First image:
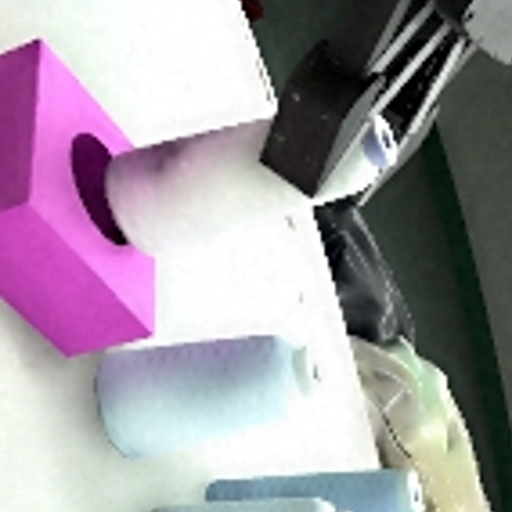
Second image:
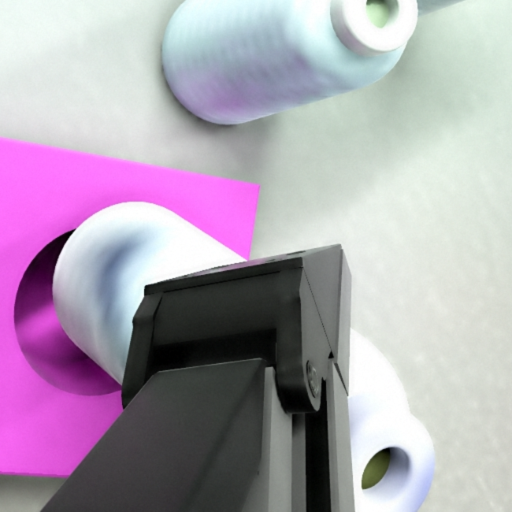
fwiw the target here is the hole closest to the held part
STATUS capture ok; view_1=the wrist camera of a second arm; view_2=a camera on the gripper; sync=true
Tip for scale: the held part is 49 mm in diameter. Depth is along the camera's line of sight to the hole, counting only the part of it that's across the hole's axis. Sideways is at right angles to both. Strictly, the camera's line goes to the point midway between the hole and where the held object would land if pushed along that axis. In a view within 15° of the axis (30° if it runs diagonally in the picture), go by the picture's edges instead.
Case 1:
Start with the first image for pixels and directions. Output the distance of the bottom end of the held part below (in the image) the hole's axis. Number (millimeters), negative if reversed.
11.7

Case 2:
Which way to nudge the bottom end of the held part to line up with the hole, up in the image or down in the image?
up

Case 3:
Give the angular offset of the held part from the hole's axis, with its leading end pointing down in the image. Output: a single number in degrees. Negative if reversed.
1

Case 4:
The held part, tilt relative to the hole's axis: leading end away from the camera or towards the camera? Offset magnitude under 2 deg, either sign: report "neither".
away

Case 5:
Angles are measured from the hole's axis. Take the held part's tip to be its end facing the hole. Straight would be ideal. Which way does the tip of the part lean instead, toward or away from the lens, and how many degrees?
Away from the lens, 8°

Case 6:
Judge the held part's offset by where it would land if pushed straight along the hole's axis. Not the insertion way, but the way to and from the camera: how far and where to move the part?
4.9 mm closer to the camera

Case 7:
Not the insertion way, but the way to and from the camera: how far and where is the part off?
4.9 mm too far from the camera
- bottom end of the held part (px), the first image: (137,206)
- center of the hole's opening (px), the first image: (103,188)
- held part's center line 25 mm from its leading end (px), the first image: (186,190)
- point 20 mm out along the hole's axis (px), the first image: (145,175)
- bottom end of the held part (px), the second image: (127,279)
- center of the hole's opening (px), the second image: (98,309)
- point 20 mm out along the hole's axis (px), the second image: (117,323)
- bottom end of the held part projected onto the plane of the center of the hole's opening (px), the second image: (118,274)
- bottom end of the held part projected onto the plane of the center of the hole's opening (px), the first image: (117,211)

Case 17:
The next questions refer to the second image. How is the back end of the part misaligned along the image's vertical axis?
Tilted down

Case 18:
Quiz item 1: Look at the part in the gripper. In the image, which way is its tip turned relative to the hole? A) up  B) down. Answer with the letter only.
A
